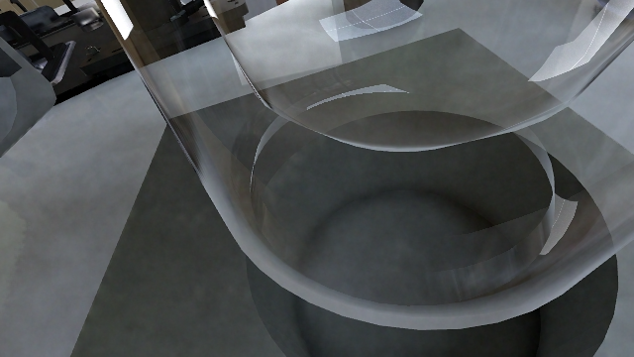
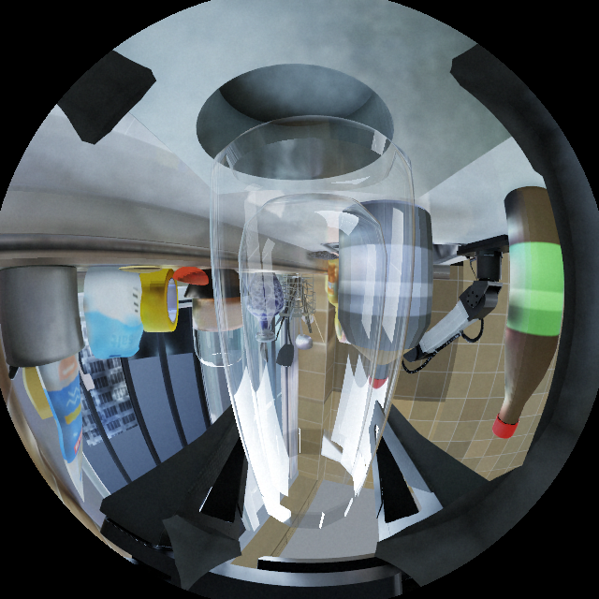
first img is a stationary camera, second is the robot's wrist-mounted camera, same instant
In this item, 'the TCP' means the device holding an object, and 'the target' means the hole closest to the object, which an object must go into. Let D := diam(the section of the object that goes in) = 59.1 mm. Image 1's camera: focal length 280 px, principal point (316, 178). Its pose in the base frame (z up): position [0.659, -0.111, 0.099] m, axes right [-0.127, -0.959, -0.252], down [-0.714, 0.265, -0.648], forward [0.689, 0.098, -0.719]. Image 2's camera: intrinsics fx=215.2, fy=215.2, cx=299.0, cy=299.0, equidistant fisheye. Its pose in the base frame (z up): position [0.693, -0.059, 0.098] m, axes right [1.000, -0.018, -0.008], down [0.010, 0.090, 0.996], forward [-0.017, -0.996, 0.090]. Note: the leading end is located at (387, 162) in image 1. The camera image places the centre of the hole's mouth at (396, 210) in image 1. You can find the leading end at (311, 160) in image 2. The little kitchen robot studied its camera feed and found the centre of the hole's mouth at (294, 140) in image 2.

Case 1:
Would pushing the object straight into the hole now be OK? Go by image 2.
Not yet. Tilt the object's back end 9° to the near side, pivoting on its leading end. Shift the object 5 mm left. Then slide it straight in.
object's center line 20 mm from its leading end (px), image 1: (397, 53)
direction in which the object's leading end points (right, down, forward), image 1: [0.11, 0.69, 0.71]
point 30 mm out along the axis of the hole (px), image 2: (293, 225)
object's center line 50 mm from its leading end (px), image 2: (312, 317)
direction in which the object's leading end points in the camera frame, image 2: [-0.01, -0.97, -0.24]
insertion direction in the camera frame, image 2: [0.01, -1.00, -0.09]
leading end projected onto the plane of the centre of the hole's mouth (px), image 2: (311, 140)
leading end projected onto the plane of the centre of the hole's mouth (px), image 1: (389, 189)
